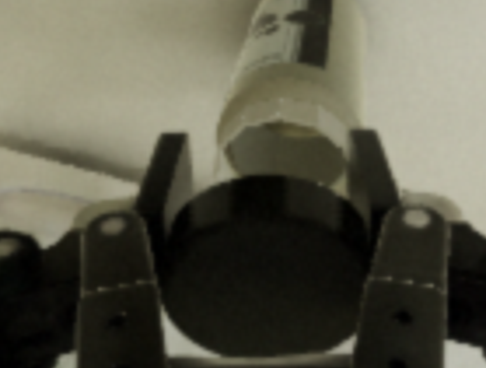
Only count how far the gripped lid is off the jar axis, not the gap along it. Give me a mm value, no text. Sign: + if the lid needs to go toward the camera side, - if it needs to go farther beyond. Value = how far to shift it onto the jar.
-5.8
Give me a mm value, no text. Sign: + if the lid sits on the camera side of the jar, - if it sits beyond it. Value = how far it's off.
5.8
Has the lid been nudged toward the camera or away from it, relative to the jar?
Toward it
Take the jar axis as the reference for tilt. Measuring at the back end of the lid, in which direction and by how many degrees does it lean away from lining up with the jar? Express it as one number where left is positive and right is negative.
-7°
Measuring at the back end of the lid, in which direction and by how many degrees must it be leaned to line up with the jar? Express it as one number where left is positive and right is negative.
+7°
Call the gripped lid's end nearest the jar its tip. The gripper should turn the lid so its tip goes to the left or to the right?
So the tip goes to the right.
